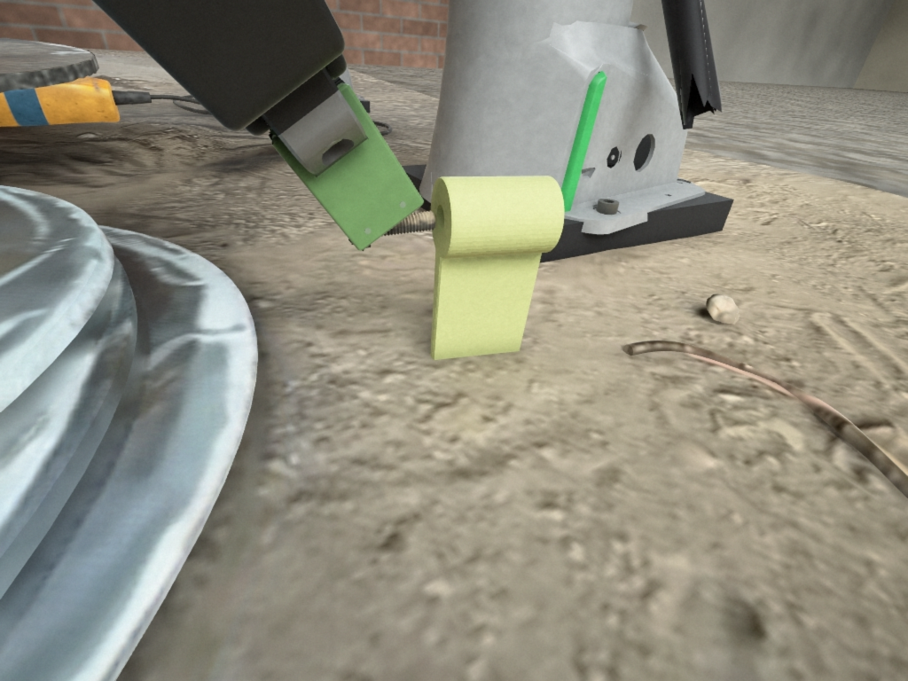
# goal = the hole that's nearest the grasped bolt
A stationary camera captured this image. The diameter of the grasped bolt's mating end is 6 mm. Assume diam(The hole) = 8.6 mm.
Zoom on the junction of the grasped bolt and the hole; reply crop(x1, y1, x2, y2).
crop(380, 160, 480, 260)
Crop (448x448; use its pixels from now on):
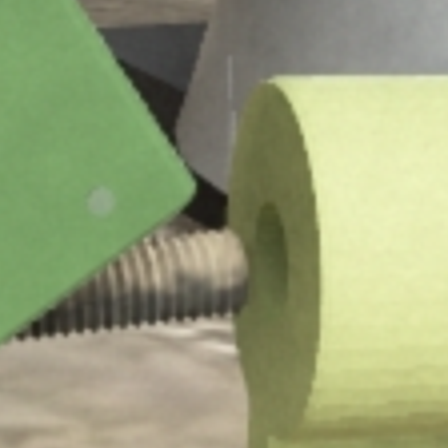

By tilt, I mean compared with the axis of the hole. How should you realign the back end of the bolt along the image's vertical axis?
Tilt it up

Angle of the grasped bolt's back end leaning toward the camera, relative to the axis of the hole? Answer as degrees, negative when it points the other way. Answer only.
-1
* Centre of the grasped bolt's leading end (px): (239, 270)
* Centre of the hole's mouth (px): (270, 264)
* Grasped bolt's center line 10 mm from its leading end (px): (96, 288)
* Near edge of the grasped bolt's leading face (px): (249, 270)
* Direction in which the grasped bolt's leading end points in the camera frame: [0.95, -0.18, 0.24]
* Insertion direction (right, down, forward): [0.95, -0.11, 0.28]
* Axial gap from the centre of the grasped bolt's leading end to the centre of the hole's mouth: 2.2 mm
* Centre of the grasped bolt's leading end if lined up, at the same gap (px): (239, 265)
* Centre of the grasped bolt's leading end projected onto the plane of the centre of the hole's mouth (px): (270, 269)
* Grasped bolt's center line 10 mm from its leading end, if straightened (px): (95, 276)
